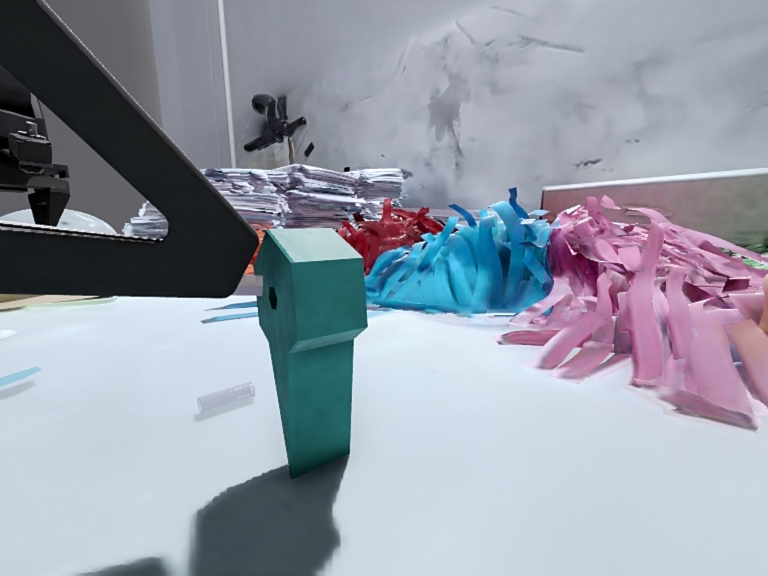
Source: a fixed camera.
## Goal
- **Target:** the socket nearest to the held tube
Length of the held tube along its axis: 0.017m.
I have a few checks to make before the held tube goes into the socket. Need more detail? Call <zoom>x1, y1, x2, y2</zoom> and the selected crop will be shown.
<zoom>200, 240, 300, 340</zoom>
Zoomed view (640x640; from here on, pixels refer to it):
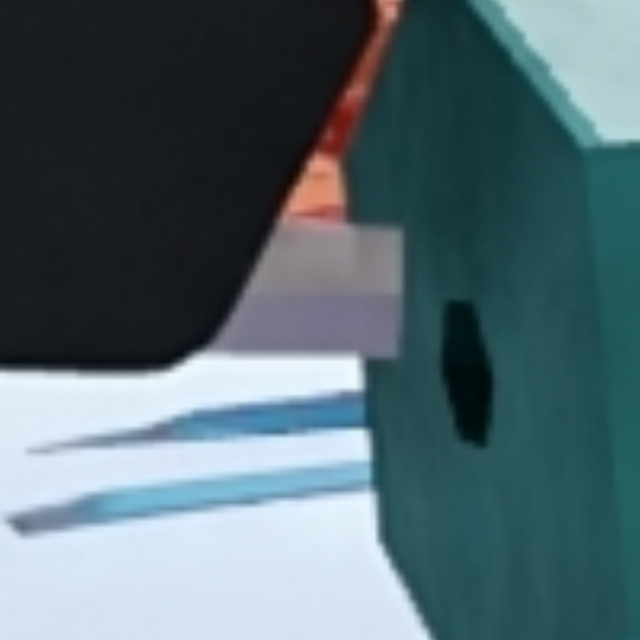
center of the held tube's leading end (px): [397, 291]
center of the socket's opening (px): [466, 373]
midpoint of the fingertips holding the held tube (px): [291, 165]
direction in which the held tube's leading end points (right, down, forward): [0.92, 0.02, 0.39]
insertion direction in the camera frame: [0.81, -0.11, 0.58]
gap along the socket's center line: 2.3 mm
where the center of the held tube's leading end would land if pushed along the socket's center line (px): [464, 284]

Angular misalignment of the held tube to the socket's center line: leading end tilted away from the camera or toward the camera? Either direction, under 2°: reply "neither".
toward

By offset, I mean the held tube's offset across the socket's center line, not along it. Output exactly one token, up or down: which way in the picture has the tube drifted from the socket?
up

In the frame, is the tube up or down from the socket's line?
It's up from the line in the frame.

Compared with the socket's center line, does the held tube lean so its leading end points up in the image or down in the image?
down

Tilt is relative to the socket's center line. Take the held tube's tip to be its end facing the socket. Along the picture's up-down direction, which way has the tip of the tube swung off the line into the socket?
Downward
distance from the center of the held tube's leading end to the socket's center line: 3.3 mm
